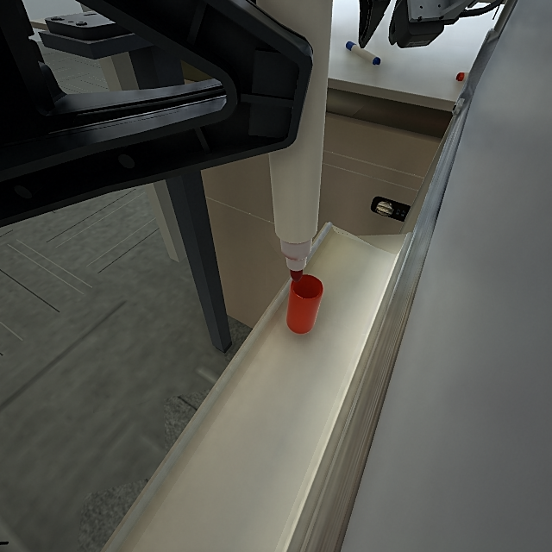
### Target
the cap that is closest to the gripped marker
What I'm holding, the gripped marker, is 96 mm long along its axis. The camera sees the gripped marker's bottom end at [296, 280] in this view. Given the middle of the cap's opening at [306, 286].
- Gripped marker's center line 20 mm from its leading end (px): [296, 230]
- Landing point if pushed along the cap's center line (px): [295, 287]

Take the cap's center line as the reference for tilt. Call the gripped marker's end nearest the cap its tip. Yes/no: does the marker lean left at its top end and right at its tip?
yes

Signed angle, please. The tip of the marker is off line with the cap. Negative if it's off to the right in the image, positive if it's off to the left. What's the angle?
-4°

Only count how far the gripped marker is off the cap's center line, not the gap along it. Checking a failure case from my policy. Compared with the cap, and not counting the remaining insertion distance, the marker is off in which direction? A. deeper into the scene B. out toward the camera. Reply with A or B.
B

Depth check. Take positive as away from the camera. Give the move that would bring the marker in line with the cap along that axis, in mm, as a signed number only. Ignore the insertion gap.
+1
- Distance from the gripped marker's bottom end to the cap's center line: 4 mm
